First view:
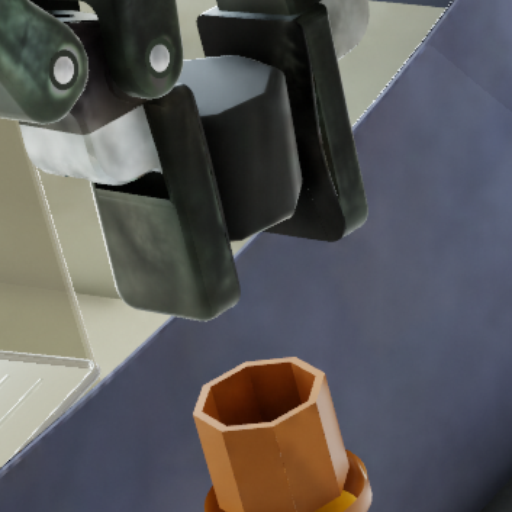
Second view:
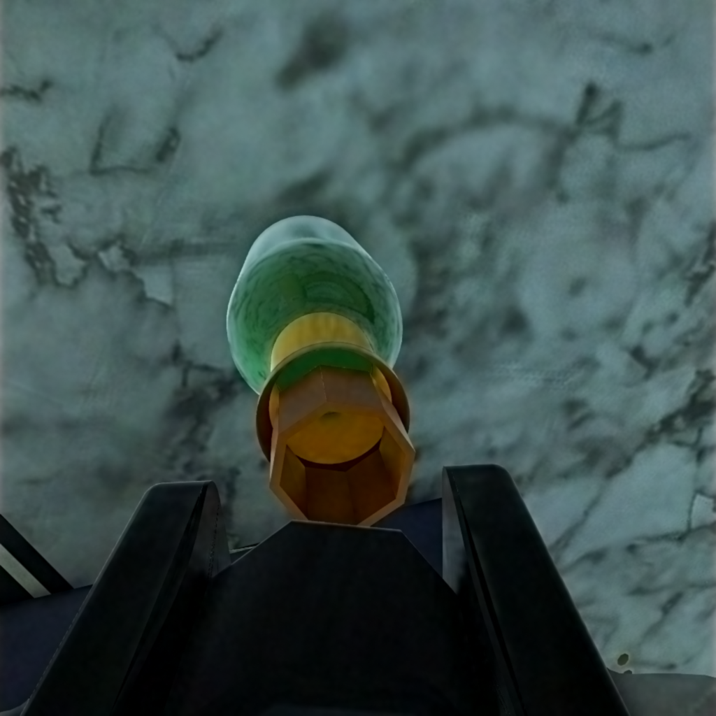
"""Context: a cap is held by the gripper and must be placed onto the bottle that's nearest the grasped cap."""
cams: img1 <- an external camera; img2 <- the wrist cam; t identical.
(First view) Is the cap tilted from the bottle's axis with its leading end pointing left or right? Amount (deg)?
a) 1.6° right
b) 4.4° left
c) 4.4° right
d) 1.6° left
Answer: b
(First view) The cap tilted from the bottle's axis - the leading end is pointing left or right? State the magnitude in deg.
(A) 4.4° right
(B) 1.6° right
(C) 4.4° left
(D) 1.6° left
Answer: C
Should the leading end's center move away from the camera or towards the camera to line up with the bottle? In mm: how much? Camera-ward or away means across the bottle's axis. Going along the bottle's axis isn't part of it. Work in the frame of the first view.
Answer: 3.8 mm towards
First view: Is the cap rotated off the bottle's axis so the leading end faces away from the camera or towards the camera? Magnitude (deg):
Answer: 2.5° towards
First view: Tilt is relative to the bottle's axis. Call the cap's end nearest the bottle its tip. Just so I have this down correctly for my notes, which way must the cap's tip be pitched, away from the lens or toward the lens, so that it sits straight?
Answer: Away
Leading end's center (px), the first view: (221, 211)
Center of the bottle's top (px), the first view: (258, 393)
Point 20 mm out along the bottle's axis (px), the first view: (229, 287)
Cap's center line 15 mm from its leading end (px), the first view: (205, 125)
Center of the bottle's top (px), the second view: (343, 470)
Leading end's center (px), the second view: (332, 627)
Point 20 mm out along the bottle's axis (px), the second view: (358, 546)
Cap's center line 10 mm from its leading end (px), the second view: (330, 706)
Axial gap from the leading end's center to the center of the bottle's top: 31.4 mm
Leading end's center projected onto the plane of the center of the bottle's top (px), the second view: (317, 482)
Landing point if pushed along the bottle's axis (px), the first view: (267, 379)
